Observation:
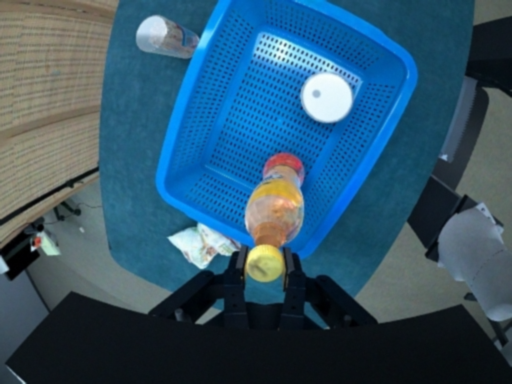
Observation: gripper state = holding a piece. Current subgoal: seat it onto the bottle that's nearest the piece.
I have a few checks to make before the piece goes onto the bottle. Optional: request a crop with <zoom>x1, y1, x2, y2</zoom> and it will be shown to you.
<zoom>220, 200, 320, 300</zoom>
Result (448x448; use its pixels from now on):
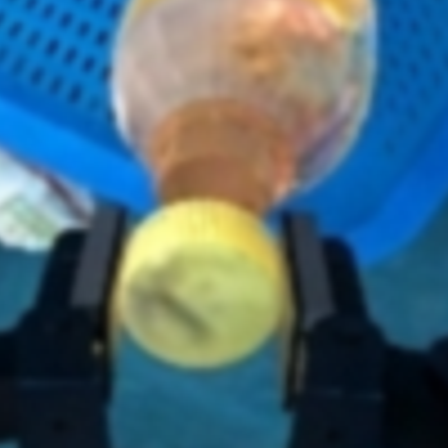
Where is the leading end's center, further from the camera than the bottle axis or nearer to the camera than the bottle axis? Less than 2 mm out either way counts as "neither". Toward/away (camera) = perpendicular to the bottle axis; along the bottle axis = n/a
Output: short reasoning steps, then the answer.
Leading end at (202, 267), bottle at (212, 197)
Gap along the axis ≈ 16.8 mm
Pushed straight on, it lands at (213, 215)
Its miss has a component of 17.1 px further from the camera
Scale that way ≈ 3.83 px/mm
Offset = 17.1 / 3.83 = 4.5 mm
So: further
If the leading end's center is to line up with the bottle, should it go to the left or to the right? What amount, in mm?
0.8 mm left
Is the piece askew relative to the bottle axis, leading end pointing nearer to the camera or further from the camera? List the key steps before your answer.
If it were straight, the piece would be seen about 41° from end-on
It's seen about 33° from end-on
Its tail end leans 41 - 33 = 8° nearer to the camera, so its leading end points further from the camera
So: further
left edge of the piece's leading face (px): (124, 254)
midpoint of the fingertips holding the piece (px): (202, 265)
